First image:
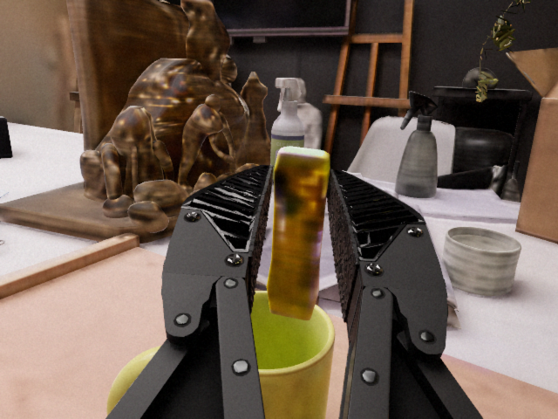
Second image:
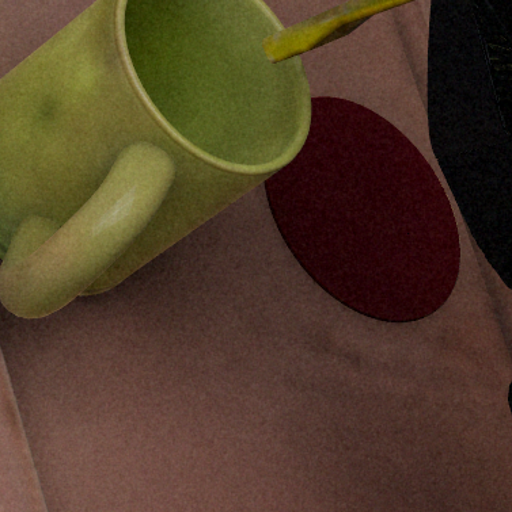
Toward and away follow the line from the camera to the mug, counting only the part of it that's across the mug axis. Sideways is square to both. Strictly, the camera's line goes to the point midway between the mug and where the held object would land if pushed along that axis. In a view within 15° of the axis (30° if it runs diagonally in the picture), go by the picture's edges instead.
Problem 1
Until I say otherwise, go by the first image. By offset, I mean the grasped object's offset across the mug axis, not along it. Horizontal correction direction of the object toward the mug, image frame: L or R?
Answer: L
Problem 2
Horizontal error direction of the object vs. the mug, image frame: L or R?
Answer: R
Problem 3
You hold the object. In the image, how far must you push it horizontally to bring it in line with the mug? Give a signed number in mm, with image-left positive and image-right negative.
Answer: +14 mm
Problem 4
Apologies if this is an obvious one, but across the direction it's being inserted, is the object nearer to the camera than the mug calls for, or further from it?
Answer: nearer
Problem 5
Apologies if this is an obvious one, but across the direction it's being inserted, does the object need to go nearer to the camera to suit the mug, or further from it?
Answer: further
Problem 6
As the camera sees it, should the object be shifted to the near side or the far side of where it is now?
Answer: the far side
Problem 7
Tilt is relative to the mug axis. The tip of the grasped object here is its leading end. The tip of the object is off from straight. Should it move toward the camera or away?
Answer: toward
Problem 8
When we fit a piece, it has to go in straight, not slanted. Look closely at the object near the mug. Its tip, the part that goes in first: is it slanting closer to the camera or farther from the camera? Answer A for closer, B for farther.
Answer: B
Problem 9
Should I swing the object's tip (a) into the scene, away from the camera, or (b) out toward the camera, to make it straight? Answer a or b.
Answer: b
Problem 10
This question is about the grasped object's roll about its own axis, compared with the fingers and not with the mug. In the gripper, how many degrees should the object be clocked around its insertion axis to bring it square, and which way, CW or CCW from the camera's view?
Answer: 11° CCW
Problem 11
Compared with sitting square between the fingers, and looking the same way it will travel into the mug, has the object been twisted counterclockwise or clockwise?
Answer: clockwise
